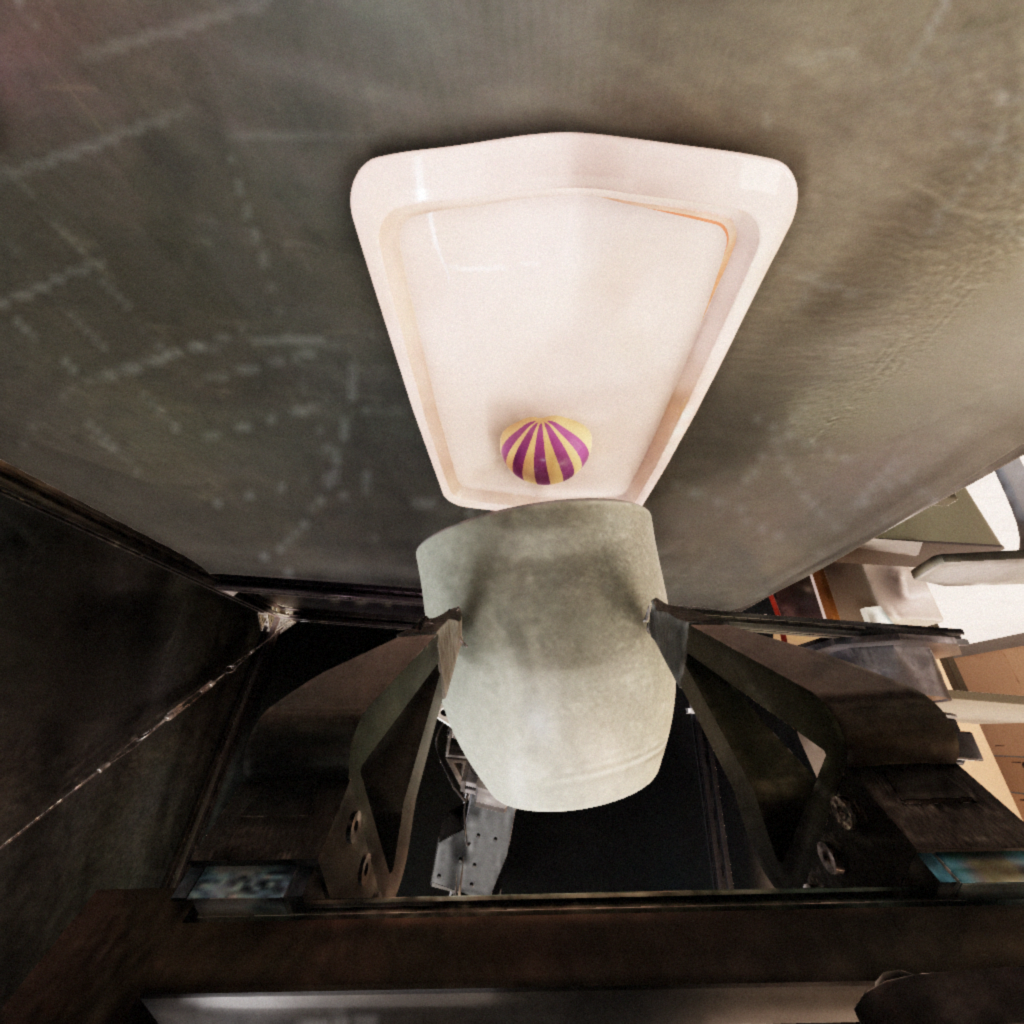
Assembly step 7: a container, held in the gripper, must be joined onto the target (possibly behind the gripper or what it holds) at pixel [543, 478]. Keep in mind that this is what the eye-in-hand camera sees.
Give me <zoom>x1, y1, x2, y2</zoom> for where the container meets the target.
<zoom>380, 400, 700, 720</zoom>
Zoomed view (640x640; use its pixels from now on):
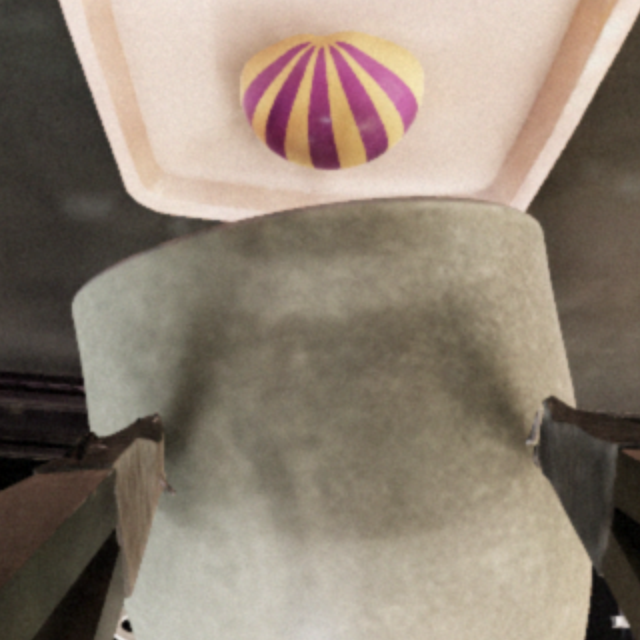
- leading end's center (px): [308, 278]
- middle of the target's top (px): [327, 157]
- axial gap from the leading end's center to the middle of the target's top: 38.7 mm
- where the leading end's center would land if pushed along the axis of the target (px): [315, 162]
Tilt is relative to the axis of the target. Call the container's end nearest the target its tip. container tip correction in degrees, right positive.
13
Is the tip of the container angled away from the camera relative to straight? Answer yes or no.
no
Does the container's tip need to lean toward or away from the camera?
It needs to lean away from the camera.
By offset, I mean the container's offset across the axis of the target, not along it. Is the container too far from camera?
Yes
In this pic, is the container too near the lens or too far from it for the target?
Too far
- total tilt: 17°
